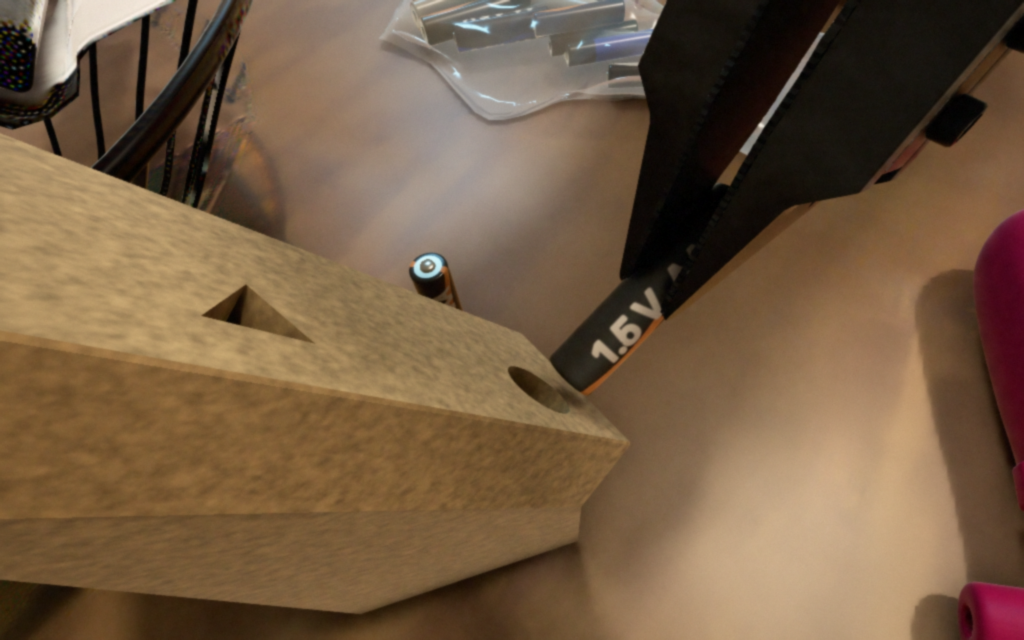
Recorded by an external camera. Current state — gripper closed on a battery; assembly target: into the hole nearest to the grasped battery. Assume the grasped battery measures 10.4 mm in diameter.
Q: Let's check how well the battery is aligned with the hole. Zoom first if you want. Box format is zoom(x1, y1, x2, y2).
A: zoom(460, 190, 710, 440)
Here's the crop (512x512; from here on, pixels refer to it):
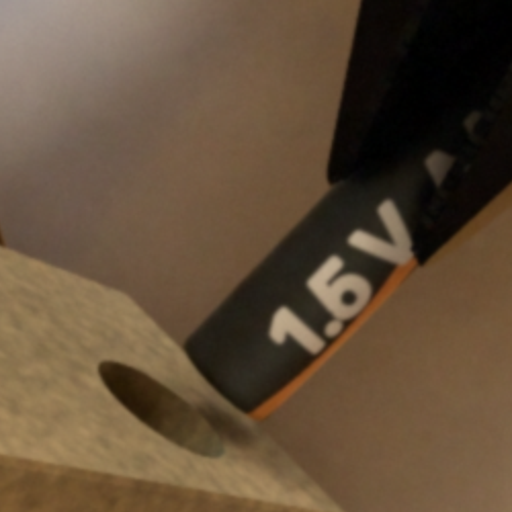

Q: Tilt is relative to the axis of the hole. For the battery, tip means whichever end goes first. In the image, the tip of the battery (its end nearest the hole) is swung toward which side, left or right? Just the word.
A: left

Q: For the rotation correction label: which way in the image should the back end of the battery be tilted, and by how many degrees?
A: Left, 8.0°

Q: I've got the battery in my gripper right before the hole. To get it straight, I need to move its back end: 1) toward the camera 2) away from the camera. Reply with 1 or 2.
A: 1

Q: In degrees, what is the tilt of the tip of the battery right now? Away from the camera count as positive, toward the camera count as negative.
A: -3.6°

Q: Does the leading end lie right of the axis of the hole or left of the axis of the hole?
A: right

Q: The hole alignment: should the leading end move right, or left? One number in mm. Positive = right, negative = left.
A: -3.0

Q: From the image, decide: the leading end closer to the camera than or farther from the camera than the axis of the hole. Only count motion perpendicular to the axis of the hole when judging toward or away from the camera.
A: farther

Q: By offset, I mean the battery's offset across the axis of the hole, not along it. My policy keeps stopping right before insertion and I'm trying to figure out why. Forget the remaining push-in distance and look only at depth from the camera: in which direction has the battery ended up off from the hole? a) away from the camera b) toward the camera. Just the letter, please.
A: a

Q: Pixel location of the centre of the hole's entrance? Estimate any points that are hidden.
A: (161, 407)

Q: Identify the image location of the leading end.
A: (219, 386)

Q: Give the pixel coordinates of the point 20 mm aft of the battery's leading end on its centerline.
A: (374, 226)

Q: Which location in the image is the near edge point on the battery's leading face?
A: (214, 395)

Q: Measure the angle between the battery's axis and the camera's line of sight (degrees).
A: 80.5

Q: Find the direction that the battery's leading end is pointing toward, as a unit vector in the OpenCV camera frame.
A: [-0.67, 0.72, 0.16]

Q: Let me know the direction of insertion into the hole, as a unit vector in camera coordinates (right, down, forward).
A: [-0.55, 0.81, 0.20]

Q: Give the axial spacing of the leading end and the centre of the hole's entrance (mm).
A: 2.9

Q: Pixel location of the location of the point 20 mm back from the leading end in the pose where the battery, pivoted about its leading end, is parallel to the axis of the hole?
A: (349, 206)

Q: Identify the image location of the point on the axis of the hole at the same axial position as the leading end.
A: (180, 381)

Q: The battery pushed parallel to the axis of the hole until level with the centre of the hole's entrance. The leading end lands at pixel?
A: (200, 410)

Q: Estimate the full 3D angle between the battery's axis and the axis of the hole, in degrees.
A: 8.8
